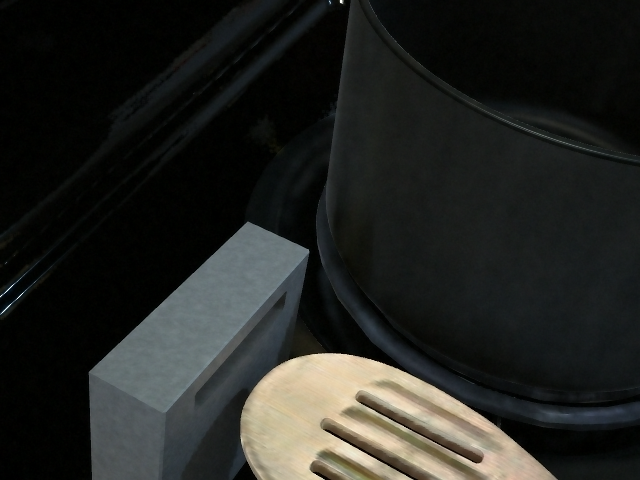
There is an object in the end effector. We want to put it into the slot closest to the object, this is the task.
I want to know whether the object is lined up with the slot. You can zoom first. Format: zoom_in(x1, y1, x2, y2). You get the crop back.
zoom_in(170, 90, 560, 480)
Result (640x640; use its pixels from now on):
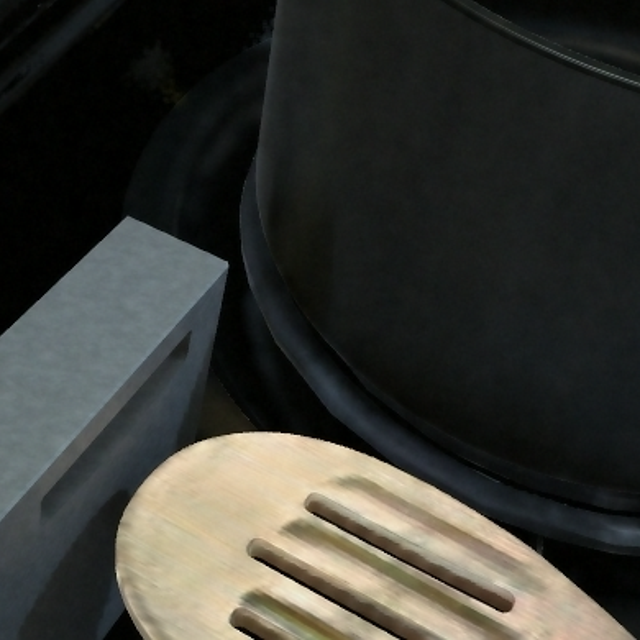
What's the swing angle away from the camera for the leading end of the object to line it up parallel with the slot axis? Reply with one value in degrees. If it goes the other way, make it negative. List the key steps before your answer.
Leading end at (140, 492)
30 mm back along its center line: (298, 574)
If it were straight, that would be at (298, 575)
The difference has a component of 0.2 px nearer to the camera
At about 0.84 px/mm, that's 0.2 / 0.84 = 0.2 mm
Its back end leans asin(0.2 / 30) = 0° that way
Answer: 0
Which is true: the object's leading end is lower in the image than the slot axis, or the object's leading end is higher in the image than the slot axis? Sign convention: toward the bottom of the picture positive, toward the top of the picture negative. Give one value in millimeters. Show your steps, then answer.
Leading end at (140, 492), slot at (119, 427)
Gap along the axis ≈ 6.1 mm
Pushed straight in, it lands at (109, 476)
Its miss has a component of 48.3 px toward the bottom of the picture
Scale that way ≈ 6.07 px/mm
Offset = 48.3 / 6.07 = 8.0 mm
Answer: 8.0
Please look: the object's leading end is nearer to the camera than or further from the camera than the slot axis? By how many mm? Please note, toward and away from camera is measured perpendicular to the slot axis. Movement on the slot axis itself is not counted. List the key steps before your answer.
Leading end at (140, 492), slot at (119, 427)
Gap along the axis ≈ 6.1 mm
Pushed straight in, it lands at (109, 476)
Its miss has a component of 13.8 px further from the camera
Scale that way ≈ 1.72 px/mm
Offset = 13.8 / 1.72 = 8.0 mm
Answer: 8.0 mm further
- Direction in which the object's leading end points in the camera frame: [-0.88, -0.39, 0.28]
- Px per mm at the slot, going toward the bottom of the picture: 6.1
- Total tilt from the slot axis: 1°
